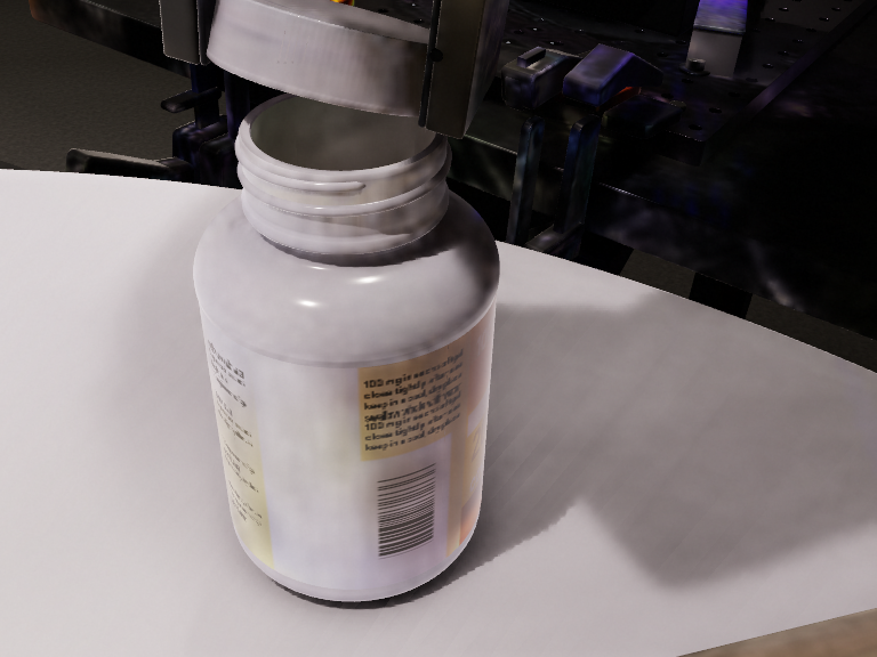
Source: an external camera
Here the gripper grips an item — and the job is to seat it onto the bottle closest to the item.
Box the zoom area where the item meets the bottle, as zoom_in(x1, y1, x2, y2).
zoom_in(110, 0, 520, 410)
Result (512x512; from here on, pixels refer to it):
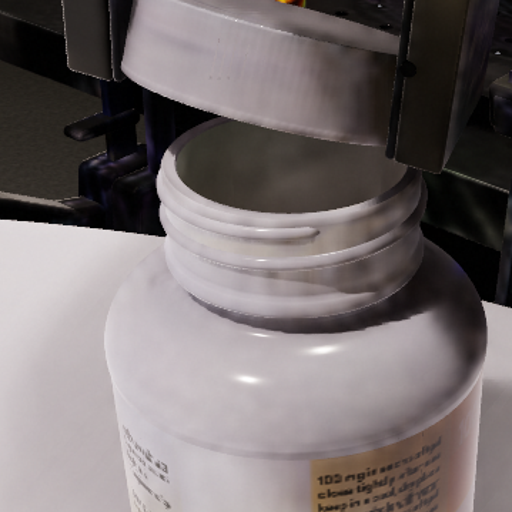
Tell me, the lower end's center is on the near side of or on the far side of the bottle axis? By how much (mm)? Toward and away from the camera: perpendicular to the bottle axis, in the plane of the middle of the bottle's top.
far side, 2.5 mm
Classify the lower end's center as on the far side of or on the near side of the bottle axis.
far side
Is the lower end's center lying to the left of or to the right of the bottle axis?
left
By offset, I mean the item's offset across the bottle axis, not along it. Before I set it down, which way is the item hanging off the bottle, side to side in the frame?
Left
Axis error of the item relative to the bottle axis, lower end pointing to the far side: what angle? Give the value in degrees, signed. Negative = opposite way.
-14
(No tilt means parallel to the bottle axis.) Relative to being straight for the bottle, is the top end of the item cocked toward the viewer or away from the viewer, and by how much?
Away from the viewer, 14°
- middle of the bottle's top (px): [292, 158]
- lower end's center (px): [272, 102]
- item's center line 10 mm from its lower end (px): [288, 25]
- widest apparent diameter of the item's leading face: 306 px
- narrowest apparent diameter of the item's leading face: 48 px
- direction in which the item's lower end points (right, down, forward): [-0.24, 0.90, 0.36]
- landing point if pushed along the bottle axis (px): [274, 150]
